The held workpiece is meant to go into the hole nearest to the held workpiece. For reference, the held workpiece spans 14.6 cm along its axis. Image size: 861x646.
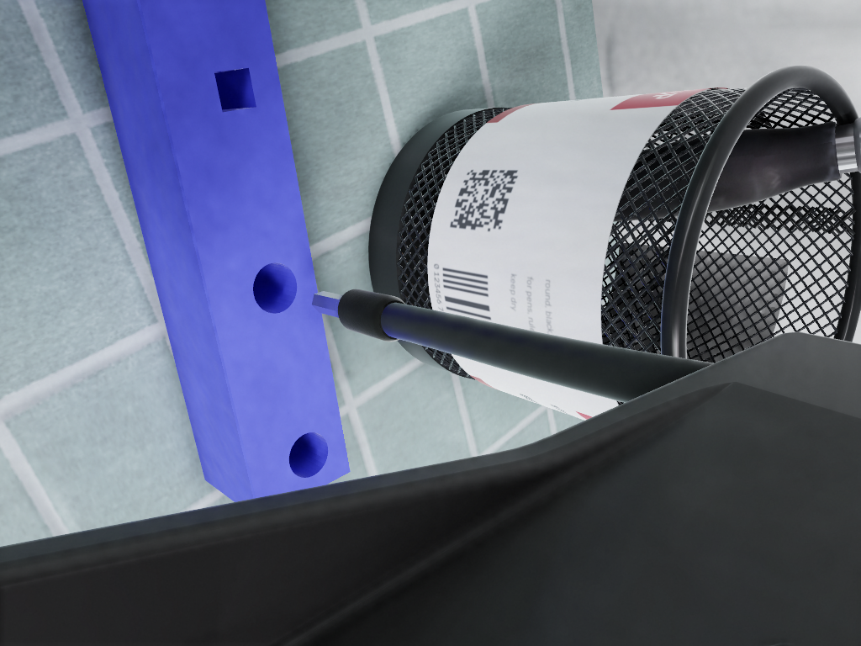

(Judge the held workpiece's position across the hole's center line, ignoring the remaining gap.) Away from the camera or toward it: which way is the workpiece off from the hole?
away

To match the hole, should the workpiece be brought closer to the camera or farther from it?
Closer

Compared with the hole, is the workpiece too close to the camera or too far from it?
Too far

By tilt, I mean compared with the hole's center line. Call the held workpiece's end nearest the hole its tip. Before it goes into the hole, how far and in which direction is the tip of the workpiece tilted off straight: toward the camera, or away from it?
10° away from the camera
